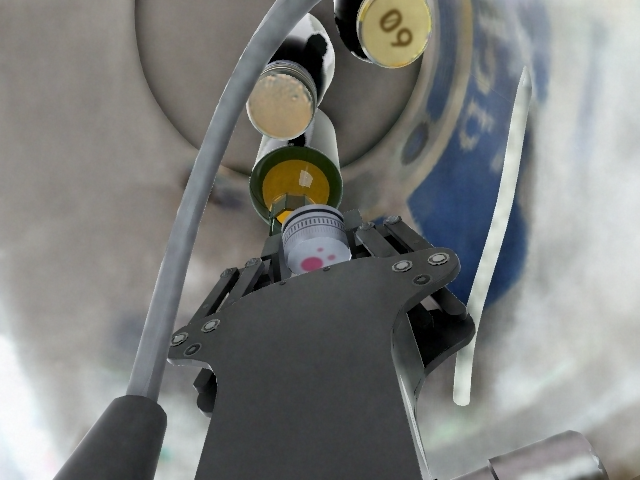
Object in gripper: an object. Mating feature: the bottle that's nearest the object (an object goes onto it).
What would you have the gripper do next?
Swing the object's tail end 8° left and 11° towards the camera, pivoting on its leading end. Move the object 9.3 mm left and 3.9 mm away from the camera. Then push it straight on.
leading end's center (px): (313, 228)
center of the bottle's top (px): (293, 229)
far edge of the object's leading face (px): (311, 250)
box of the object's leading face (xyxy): [281, 204, 345, 249]
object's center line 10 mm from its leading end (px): (316, 244)
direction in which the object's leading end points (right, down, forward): [-0.13, -0.72, 0.68]
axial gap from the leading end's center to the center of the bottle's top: 4.0 mm
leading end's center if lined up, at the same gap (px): (292, 234)
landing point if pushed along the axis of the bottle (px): (313, 223)
